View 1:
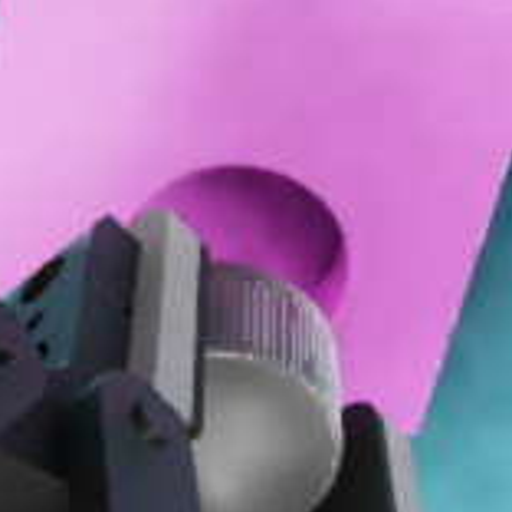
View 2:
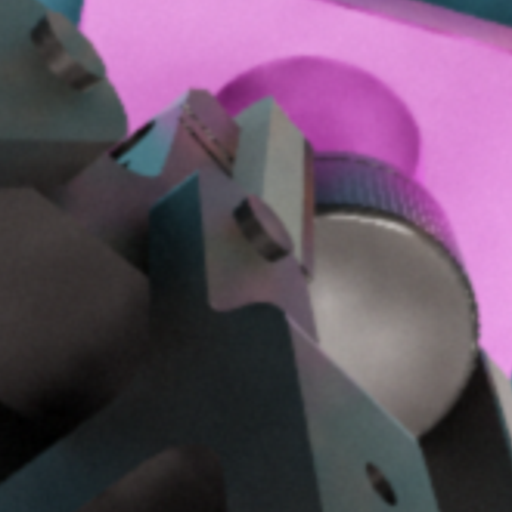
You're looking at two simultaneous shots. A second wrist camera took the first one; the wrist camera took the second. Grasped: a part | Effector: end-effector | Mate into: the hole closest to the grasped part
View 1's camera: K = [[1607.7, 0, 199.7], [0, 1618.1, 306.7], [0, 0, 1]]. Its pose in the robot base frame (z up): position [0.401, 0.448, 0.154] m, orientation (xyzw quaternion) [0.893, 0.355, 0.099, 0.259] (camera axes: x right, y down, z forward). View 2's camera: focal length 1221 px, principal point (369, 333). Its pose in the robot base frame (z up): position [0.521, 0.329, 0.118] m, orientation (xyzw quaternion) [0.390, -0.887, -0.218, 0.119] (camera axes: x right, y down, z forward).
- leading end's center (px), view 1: (213, 364)
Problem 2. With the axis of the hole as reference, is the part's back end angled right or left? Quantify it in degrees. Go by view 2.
right, 2°
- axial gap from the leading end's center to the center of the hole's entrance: 2.61 cm
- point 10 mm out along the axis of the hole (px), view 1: (234, 308)
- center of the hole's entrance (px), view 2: (307, 172)
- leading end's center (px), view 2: (329, 276)
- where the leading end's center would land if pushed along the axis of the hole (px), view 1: (213, 253)
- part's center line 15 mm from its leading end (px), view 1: (210, 443)
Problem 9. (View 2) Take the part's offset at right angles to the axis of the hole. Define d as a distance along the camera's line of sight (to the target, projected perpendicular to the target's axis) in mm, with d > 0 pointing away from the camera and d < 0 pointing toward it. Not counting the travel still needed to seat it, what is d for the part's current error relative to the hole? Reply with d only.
2.4
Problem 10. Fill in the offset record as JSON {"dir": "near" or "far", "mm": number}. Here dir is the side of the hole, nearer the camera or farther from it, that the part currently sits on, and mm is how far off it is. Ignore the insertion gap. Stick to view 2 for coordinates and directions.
{"dir": "far", "mm": 2.4}
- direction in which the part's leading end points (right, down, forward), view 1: [0.03, -0.57, 0.82]
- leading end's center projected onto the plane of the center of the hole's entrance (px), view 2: (327, 189)
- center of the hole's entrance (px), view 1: (233, 268)
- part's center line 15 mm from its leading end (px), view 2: (335, 335)
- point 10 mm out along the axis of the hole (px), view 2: (307, 201)
